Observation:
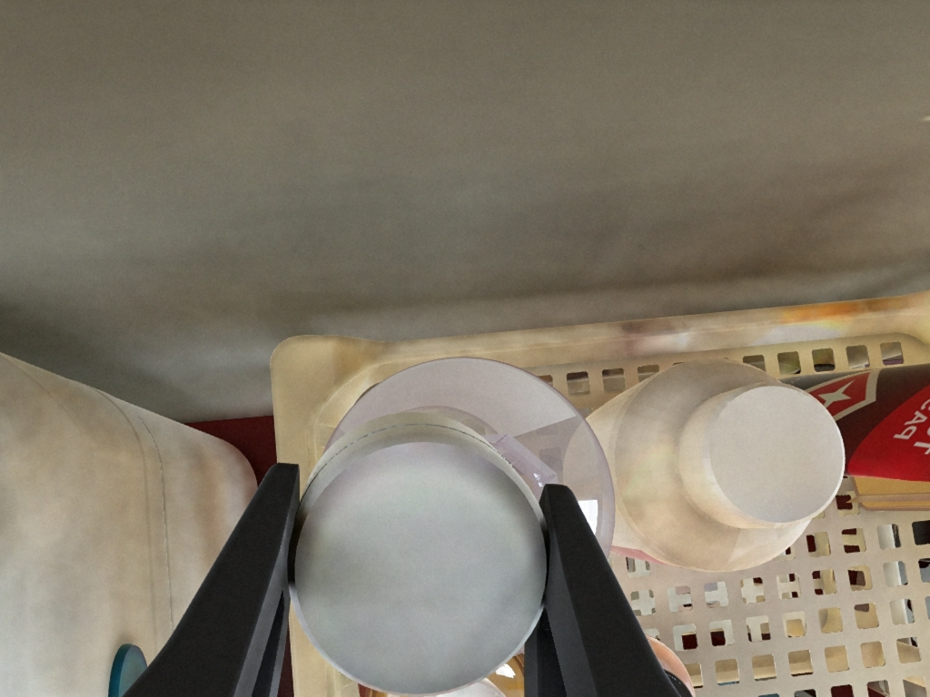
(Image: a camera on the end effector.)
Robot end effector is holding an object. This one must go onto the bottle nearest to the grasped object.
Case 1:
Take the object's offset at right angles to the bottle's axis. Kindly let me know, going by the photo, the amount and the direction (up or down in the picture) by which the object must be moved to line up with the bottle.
Up, 1.6 mm

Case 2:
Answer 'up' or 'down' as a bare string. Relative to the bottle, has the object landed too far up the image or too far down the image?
down

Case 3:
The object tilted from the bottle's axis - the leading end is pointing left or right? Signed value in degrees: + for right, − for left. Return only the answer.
-2

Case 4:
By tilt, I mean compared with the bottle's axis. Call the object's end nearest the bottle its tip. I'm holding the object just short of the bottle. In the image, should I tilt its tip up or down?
Down

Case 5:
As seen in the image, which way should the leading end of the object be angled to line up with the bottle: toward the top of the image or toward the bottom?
bottom
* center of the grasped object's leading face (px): (411, 524)
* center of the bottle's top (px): (484, 513)
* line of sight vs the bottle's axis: 5 degrees
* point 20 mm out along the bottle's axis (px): (496, 513)
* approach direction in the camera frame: [-0.06, 0.17, 0.98]

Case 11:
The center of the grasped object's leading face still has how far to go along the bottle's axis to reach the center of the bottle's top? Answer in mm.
Unclear from nearly end-on: probably 9 to 26 mm. A look from the side would help.
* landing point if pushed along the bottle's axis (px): (410, 522)
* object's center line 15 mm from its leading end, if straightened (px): (412, 526)
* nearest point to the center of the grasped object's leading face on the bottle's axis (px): (495, 513)
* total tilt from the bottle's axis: 10 degrees
